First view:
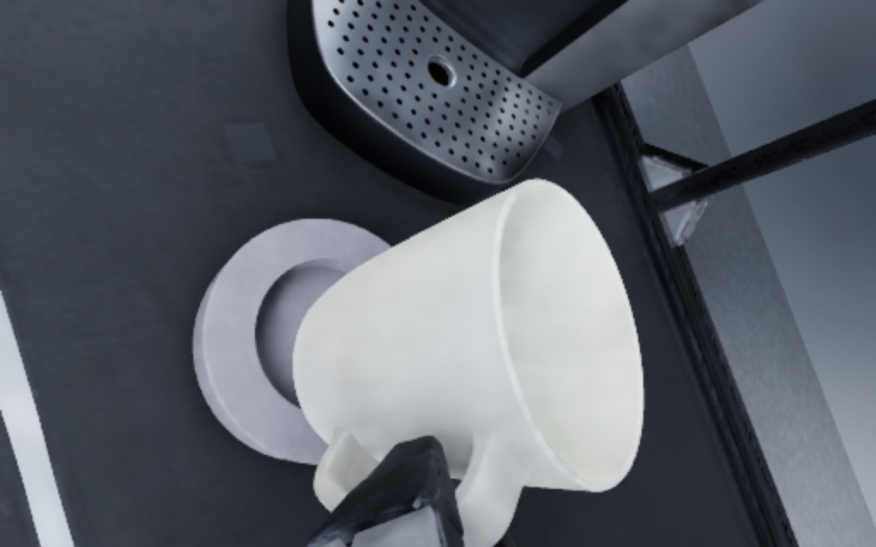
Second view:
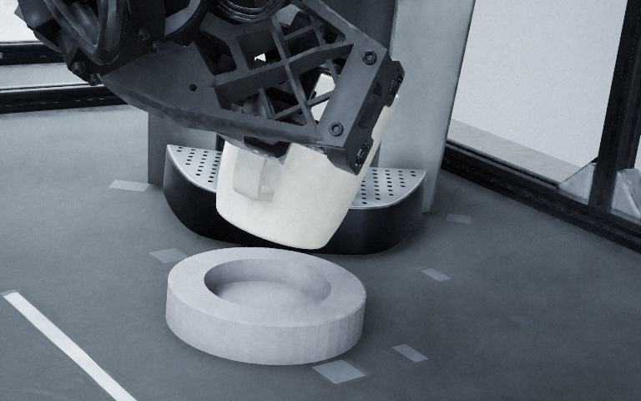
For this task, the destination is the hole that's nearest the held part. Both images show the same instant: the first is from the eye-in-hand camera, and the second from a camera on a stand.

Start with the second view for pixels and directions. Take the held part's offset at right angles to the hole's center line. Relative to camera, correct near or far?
Far

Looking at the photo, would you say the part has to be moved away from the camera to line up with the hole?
Yes

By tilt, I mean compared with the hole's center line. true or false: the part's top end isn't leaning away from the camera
false

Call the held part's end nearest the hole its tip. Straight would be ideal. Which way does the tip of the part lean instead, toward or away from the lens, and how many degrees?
Toward the lens, 7°

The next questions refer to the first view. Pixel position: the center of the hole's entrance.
[335, 334]

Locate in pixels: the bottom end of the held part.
[361, 367]

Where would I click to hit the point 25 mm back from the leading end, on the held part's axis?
[410, 358]

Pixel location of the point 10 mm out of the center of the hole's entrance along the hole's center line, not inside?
[345, 330]

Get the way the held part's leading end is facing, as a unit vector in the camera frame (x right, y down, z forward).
[-0.76, 0.25, 0.61]

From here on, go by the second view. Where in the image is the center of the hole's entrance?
[267, 283]

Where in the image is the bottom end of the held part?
[270, 227]

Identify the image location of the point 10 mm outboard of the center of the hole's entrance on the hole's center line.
[269, 266]

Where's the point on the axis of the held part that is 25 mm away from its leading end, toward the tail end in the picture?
[285, 183]

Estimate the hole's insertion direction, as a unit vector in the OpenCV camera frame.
[-0.10, 0.94, 0.32]

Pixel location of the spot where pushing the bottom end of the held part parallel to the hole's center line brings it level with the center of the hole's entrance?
[263, 297]

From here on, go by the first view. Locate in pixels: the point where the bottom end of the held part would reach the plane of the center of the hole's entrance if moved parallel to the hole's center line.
[320, 376]

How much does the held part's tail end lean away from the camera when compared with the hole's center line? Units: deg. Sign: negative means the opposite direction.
15

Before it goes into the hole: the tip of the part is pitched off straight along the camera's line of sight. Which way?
Toward the lens
